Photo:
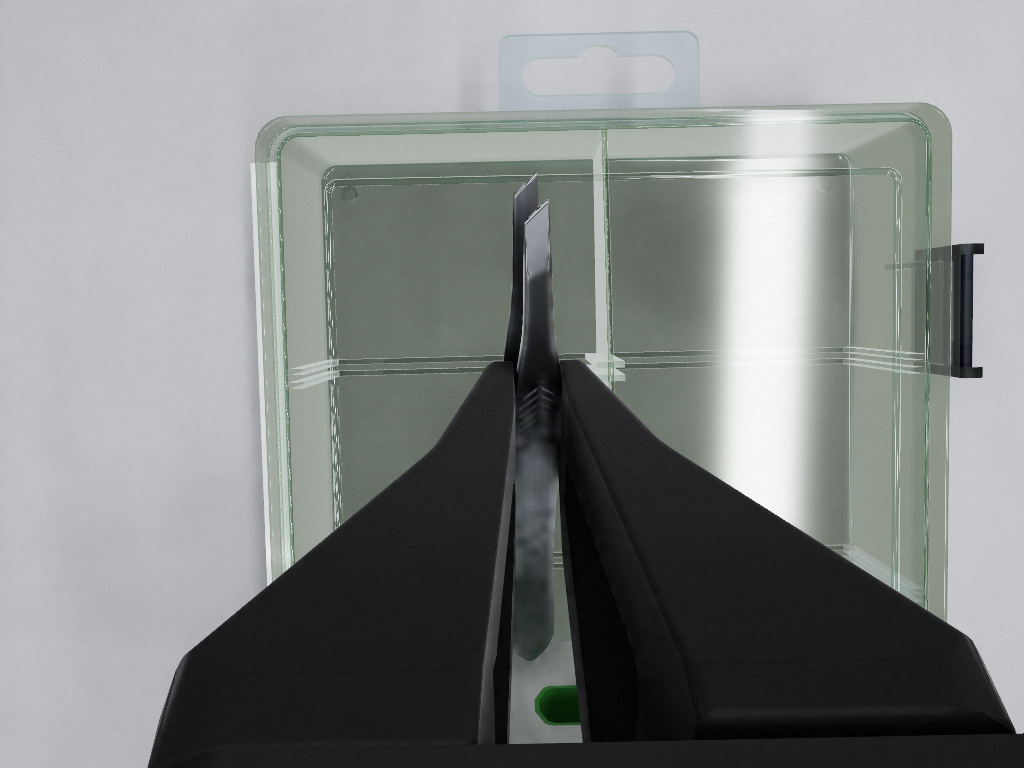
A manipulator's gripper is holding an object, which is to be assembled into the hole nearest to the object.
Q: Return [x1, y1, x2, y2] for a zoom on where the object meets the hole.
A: [380, 510, 630, 760]
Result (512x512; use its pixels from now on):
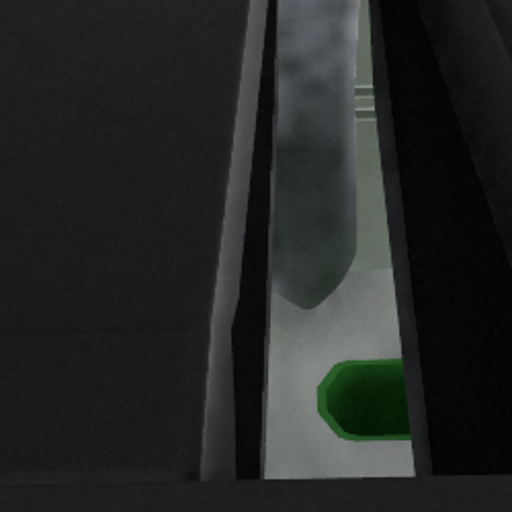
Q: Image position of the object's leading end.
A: [307, 300]
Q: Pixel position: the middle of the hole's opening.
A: [390, 399]
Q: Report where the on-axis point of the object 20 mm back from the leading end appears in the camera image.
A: [307, 146]
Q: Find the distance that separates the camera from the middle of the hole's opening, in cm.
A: 17.8 cm
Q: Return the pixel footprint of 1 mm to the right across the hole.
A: 12.4
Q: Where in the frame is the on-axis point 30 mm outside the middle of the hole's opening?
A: [401, 142]
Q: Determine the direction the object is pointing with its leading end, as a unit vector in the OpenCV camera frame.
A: [0.01, 0.76, 0.65]
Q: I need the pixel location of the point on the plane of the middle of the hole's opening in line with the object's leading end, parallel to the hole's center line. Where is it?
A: [307, 343]
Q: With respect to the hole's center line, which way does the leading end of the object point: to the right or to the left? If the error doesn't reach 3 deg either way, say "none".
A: none
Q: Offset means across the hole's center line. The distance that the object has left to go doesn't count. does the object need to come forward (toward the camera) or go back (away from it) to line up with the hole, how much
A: forward, 5.2 mm
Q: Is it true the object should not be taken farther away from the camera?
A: Yes
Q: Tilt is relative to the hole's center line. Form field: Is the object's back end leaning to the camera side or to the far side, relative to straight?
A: The back end leans 4.6° to the camera side.
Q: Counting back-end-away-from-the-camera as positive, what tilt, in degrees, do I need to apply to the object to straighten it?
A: 4.6 degrees
